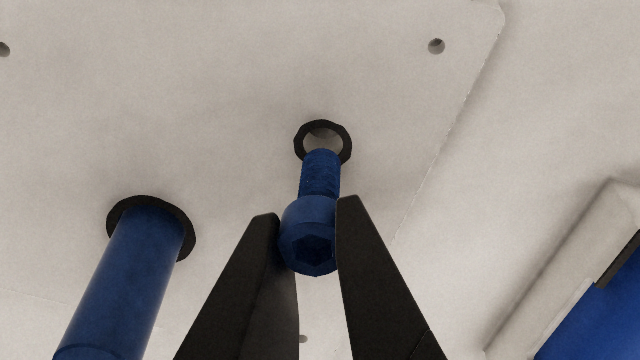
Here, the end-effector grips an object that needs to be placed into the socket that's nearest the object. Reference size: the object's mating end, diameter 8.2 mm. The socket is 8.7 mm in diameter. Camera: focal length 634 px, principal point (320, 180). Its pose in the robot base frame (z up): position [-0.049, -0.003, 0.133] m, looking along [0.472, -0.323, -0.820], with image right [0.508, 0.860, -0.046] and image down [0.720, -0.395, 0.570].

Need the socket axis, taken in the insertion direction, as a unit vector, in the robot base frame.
[0.00, 0.00, -1.00]
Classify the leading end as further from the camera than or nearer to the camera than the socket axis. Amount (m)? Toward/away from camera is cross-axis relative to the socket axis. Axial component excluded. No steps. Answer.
0.0015 m further
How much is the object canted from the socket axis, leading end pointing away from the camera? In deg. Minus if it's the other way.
0
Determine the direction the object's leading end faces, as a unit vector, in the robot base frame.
[0.02, 0.01, -1.00]
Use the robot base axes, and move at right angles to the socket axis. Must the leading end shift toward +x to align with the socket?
No
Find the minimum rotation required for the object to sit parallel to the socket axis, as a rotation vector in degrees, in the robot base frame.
[0, 1, 0]
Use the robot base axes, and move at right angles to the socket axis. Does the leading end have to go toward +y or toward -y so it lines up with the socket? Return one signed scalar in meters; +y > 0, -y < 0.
0.0008
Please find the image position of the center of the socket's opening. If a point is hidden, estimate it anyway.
(322, 145)
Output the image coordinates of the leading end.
(321, 163)
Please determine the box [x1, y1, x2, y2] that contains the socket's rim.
[302, 127, 342, 162]
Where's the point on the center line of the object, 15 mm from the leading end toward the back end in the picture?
(317, 205)
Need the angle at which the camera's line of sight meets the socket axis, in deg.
32
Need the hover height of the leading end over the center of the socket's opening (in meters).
0.0047
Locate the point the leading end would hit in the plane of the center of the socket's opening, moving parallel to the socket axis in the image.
(322, 151)
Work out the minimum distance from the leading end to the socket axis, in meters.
0.0015
